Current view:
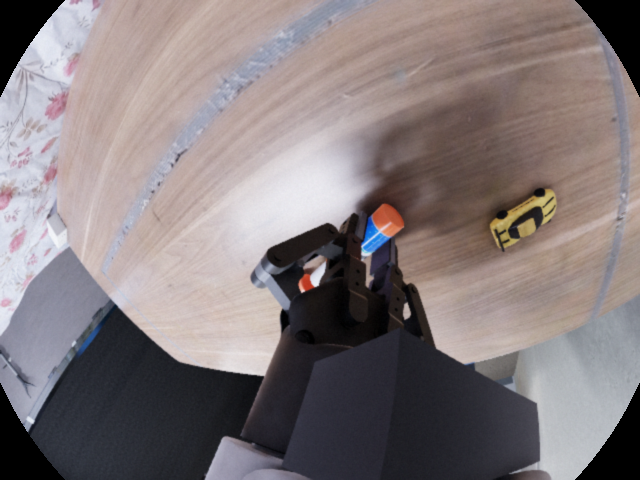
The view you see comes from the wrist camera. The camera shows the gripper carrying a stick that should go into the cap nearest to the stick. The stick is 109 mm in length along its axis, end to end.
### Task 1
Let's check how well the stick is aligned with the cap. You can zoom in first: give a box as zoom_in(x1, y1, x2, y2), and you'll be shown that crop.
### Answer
zoom_in(250, 230, 350, 330)
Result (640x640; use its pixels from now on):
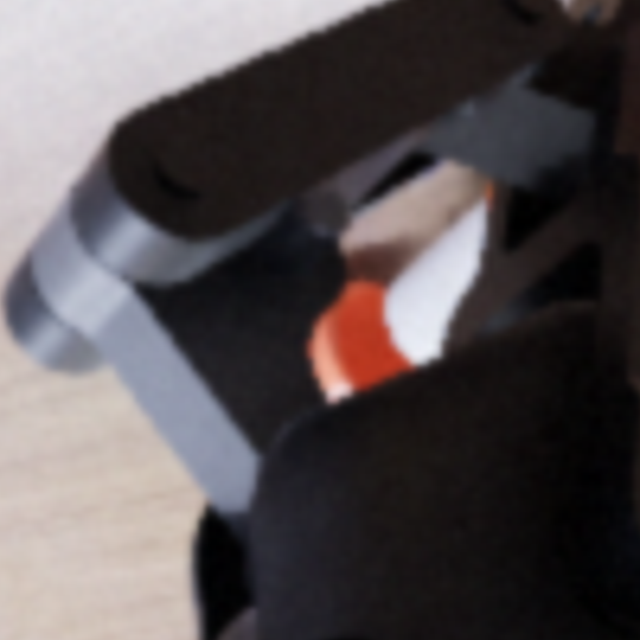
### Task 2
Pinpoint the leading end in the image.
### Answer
(439, 325)
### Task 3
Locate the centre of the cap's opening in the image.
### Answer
(383, 348)
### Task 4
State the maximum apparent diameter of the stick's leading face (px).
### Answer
126 px
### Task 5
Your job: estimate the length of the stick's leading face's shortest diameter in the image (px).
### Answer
90 px
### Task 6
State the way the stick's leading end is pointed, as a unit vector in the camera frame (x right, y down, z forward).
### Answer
[-0.53, 0.57, 0.63]
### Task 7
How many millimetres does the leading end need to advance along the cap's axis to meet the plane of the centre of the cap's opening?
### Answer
15.3 mm
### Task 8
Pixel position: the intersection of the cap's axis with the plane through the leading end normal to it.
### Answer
(447, 317)
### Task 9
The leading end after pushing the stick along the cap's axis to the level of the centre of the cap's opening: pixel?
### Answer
(374, 356)
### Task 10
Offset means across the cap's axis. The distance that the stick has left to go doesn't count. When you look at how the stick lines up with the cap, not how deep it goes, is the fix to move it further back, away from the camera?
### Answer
Yes
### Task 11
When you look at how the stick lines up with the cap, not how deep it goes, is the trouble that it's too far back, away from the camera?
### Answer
No
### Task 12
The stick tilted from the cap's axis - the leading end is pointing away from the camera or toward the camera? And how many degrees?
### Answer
away, 8.9°
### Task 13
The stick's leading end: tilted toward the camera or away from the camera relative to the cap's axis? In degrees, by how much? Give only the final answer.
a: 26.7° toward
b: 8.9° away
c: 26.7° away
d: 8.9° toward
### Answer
b
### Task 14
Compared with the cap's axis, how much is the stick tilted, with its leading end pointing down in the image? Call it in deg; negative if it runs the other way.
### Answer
10.5
